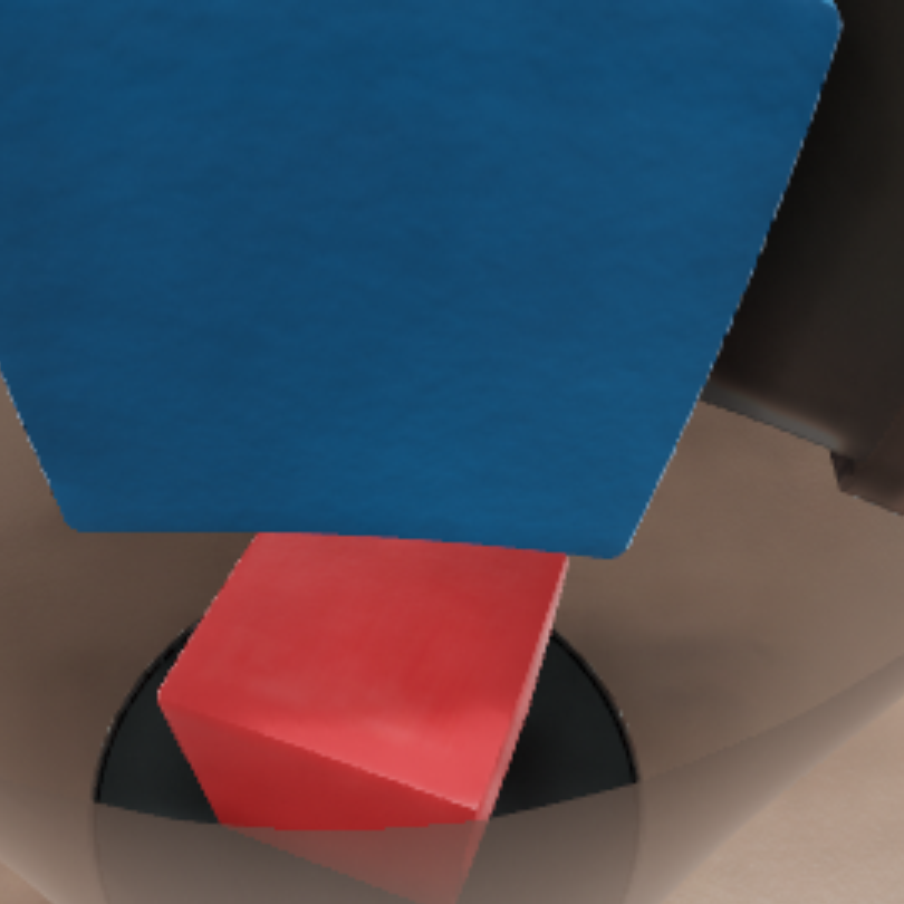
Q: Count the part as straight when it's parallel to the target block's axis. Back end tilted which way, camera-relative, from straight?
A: Toward the camera.
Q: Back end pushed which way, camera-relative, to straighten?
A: Away from the camera.
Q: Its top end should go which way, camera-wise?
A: Away from the camera.
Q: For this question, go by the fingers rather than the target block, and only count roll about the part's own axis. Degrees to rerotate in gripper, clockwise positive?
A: +11°
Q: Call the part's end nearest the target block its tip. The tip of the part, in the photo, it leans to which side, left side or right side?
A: left
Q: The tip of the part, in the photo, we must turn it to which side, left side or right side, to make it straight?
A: right
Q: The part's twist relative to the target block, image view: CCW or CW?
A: CCW
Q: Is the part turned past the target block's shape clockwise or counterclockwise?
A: counterclockwise
